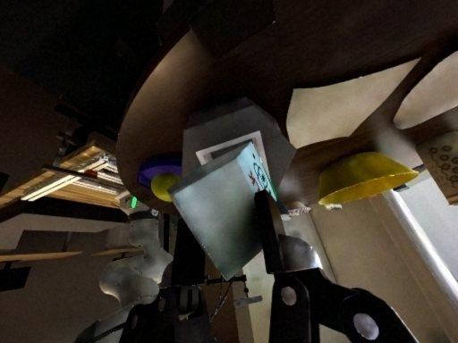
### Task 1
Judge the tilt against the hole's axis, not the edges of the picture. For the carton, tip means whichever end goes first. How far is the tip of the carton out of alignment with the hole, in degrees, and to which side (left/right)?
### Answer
17.2 degrees, right
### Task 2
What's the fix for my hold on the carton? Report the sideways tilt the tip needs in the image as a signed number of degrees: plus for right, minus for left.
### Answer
-17.2°
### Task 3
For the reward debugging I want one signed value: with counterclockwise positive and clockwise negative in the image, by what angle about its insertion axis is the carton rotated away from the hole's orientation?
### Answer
11.7°
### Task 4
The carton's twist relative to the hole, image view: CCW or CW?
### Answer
CCW
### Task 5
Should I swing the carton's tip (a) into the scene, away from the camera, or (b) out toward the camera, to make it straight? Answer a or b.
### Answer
b
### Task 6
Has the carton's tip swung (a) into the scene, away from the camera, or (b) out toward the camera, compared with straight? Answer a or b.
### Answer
a
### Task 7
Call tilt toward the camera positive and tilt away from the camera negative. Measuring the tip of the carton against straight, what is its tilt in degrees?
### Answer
-17.3°
